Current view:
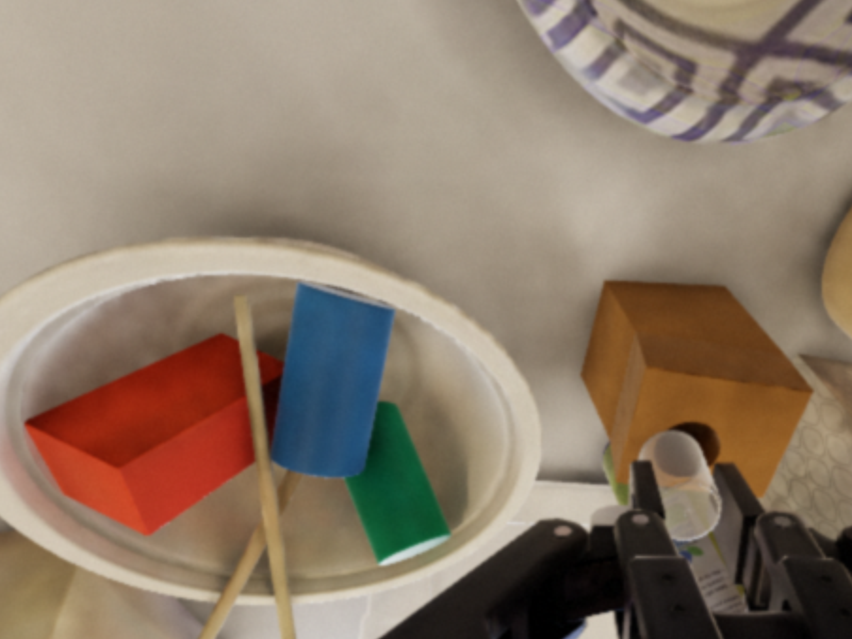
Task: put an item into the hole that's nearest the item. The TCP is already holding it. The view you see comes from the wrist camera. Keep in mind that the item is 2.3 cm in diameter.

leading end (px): (670, 460)
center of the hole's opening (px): (687, 450)
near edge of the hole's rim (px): (679, 423)
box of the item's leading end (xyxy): [638, 430, 701, 488]
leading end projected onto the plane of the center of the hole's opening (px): (667, 452)
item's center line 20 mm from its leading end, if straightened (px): (680, 495)

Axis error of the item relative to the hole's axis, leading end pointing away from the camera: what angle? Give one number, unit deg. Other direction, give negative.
+11

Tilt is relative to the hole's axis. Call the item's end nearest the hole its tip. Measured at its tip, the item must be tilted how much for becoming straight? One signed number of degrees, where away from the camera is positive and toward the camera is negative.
-11°
